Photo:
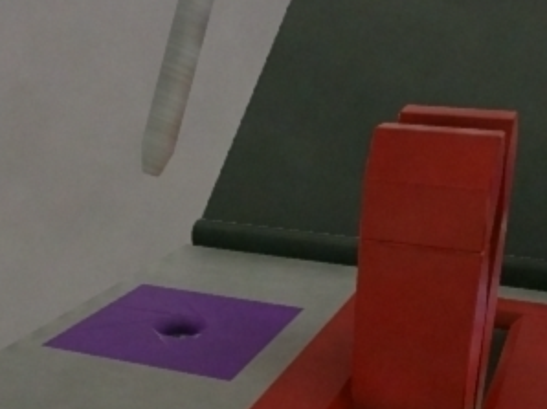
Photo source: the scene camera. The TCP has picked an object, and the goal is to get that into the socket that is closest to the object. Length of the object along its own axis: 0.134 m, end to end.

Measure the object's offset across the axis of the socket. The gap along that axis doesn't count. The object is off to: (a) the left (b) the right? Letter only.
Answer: a

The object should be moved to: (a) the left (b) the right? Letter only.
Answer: b

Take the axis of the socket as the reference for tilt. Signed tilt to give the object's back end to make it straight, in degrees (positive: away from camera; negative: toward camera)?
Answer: -10.9°

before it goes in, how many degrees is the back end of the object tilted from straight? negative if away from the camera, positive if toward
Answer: -10.9°

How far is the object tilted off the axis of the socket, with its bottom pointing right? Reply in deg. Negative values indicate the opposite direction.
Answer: -16.8

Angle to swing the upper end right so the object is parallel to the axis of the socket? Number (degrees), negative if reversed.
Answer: -16.8

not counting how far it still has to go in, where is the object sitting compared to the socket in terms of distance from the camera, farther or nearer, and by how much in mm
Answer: nearer, 9.1 mm

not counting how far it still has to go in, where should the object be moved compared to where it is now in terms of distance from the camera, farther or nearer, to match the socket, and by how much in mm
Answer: farther, 9.1 mm

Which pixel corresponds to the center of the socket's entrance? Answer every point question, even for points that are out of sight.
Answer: (180, 325)

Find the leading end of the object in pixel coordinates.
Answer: (150, 175)

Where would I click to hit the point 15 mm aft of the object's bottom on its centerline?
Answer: (176, 74)

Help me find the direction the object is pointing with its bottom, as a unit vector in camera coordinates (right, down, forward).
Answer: [-0.28, 0.94, 0.18]

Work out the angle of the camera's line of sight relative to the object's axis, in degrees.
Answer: 89.0

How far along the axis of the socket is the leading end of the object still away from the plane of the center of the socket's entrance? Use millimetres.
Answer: 28.1 mm

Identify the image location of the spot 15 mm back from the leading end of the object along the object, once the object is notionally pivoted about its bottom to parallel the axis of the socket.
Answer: (146, 70)
